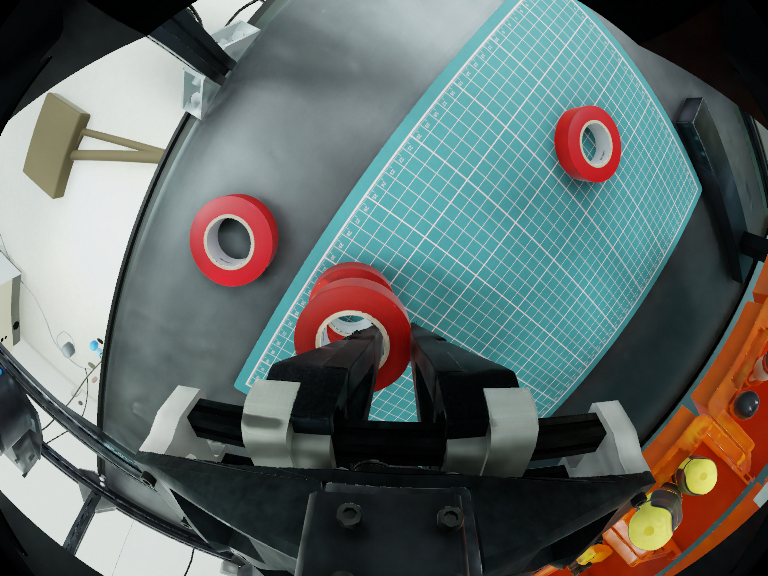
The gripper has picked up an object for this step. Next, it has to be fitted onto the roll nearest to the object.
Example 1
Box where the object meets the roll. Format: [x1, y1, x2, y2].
[260, 180, 480, 400]
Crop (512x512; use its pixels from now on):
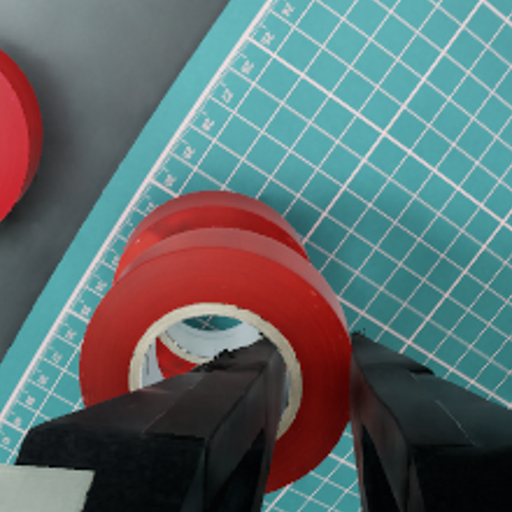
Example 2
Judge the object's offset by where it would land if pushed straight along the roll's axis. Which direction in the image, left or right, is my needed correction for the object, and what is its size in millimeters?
Left, 1.7 mm
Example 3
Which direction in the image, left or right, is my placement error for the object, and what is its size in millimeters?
Right, 1.7 mm
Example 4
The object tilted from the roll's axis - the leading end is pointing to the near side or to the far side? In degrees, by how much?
5.6 deg to the far side
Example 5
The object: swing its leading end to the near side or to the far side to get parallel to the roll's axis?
Near side
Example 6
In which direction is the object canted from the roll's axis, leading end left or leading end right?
Right
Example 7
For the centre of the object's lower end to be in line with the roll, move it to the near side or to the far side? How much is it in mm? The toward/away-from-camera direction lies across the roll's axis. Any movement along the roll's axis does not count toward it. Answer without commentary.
6.5 mm to the far side
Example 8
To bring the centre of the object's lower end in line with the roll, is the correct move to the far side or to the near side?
Far side
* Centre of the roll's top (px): (214, 309)
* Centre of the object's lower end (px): (223, 351)
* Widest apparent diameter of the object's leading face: 252 px
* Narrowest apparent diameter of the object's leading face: 232 px
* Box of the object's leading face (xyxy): [100, 226, 350, 461]
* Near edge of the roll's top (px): (209, 206)
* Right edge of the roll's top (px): (321, 304)
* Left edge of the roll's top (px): (107, 314)
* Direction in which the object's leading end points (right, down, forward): [0.00, -0.26, 0.97]
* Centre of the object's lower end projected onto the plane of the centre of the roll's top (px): (219, 288)
